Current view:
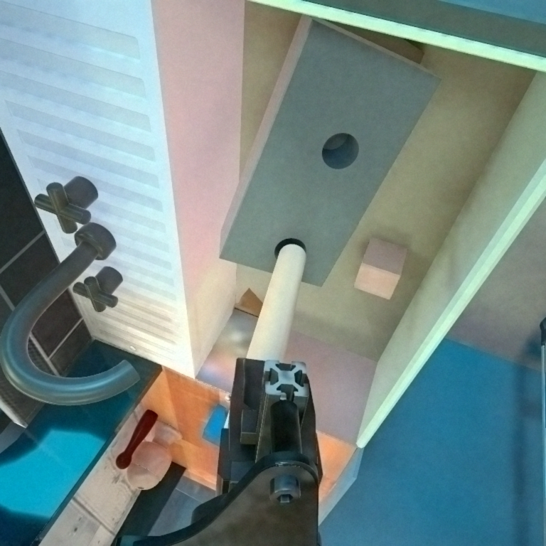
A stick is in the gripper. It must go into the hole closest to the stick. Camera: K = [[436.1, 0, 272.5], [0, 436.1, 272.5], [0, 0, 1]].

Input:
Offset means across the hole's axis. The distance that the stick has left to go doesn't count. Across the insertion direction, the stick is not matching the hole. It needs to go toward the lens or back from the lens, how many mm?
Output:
Back from the lens, 2.3 mm.
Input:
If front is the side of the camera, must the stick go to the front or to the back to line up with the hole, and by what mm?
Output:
To the back, 2.3 mm.
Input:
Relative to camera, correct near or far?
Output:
Far
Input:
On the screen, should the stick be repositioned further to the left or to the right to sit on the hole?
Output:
It should be repositioned further to the left.
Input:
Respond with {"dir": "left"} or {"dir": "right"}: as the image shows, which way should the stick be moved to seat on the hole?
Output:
{"dir": "left"}
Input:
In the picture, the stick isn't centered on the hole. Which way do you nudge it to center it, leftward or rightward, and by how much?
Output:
Leftward, 1.0 mm
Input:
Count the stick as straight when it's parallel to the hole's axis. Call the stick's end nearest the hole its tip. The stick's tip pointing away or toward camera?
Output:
away
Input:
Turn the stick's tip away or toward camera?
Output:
toward
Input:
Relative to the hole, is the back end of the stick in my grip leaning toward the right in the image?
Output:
No
